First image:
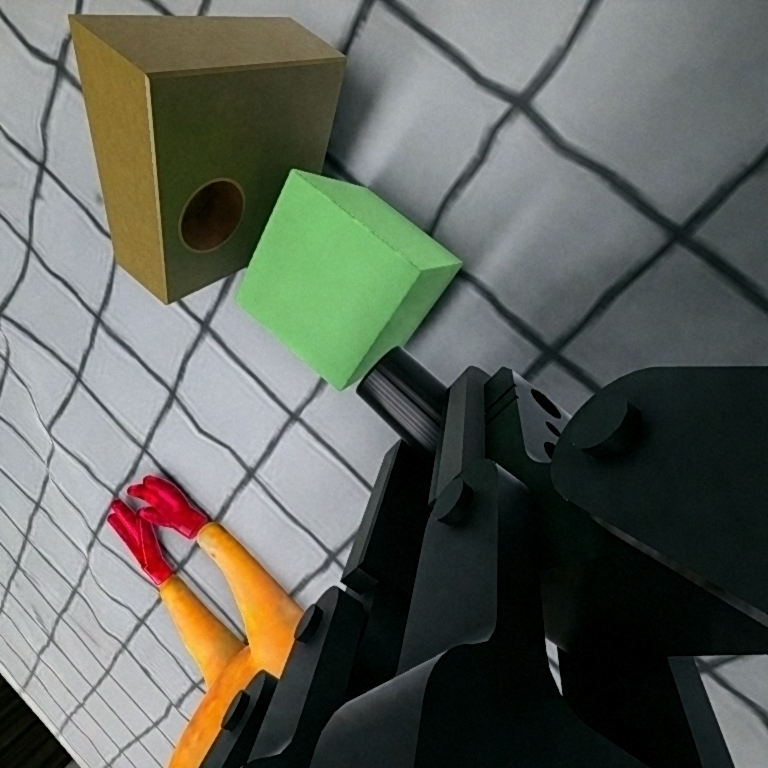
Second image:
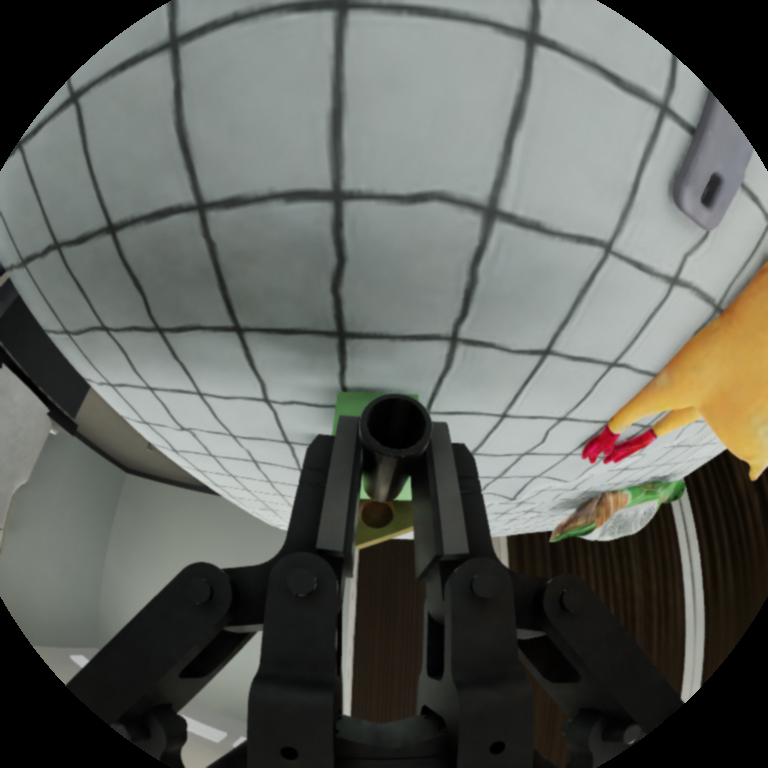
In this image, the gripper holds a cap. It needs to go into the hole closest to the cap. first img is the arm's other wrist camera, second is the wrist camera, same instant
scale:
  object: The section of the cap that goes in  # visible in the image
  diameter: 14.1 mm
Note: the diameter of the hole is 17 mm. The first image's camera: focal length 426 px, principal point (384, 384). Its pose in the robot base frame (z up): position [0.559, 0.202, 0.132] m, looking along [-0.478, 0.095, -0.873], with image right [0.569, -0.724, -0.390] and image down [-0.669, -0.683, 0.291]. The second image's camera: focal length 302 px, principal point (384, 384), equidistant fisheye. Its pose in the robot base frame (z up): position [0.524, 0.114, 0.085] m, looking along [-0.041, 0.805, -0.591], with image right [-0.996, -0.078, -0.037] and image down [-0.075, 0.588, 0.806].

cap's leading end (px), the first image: (376, 368)
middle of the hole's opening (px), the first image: (213, 217)
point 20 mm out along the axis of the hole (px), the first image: (279, 270)
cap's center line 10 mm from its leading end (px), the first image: (411, 400)
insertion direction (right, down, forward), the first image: [-0.77, -0.63, 0.13]
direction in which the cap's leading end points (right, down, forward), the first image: [-0.73, -0.68, 0.09]
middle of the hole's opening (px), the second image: (376, 512)
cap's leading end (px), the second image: (382, 483)
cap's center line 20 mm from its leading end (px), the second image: (387, 462)
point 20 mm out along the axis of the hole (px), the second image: (375, 502)
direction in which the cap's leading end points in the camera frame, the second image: [-0.07, 0.60, 0.80]
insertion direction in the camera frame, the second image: [0.00, 0.59, 0.81]
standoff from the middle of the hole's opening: 0.0499 m
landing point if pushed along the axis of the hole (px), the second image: (383, 513)
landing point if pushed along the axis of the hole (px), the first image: (207, 230)
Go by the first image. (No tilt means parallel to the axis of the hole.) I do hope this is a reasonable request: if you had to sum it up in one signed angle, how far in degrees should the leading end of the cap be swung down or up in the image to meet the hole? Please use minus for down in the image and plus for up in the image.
-4°
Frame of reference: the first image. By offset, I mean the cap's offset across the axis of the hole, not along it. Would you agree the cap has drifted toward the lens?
No
